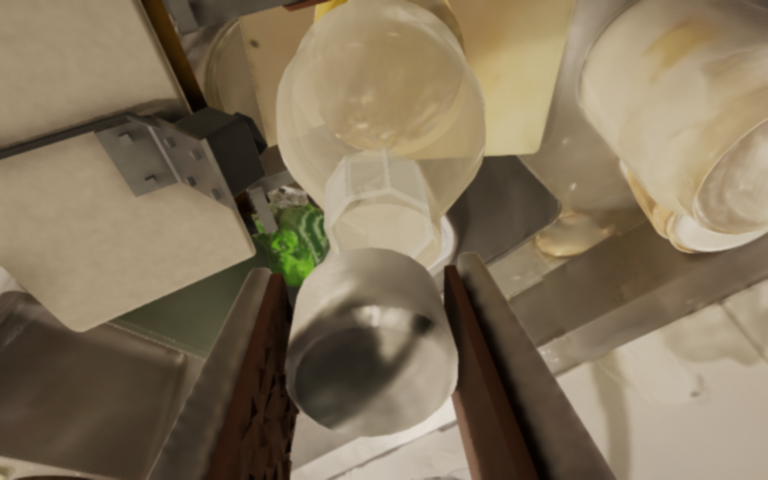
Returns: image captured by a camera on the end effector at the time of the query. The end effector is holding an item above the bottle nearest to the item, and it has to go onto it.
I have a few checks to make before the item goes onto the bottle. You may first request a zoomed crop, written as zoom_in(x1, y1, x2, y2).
zoom_in(210, 120, 530, 440)
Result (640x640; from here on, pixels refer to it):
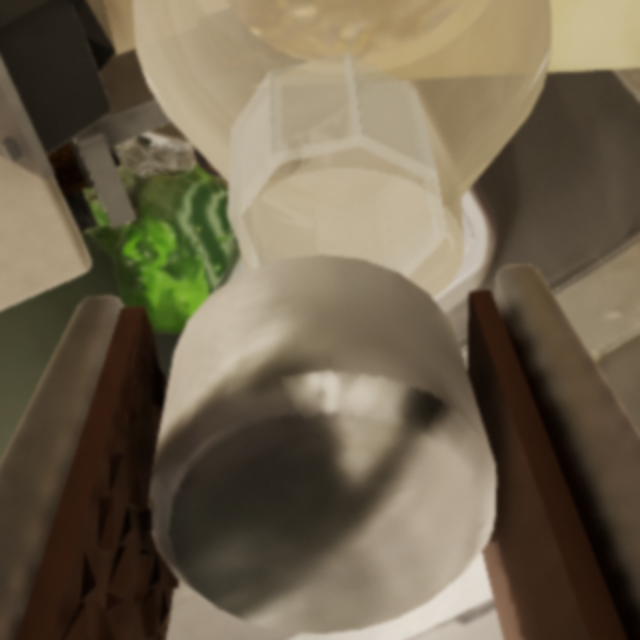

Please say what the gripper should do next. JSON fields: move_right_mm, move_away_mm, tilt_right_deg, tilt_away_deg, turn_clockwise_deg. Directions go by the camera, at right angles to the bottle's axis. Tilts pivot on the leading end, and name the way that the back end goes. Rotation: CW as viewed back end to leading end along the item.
{"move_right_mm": 3.3, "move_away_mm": -7.5, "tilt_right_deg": -1, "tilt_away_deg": 14, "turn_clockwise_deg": 0}

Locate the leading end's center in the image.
(318, 380)

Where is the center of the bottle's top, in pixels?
(339, 226)

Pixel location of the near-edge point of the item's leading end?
(307, 255)

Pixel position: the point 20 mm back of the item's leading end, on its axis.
(327, 531)

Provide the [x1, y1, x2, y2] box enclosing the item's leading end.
[171, 254, 461, 487]

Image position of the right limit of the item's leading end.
(462, 369)

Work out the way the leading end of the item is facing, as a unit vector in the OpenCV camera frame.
[-0.07, -0.48, 0.87]

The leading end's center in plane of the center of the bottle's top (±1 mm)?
No

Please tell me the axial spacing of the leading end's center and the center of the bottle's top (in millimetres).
15.2 mm

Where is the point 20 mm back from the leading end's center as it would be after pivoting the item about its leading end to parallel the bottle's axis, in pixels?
(328, 565)

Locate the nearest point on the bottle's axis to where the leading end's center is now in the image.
(348, 330)
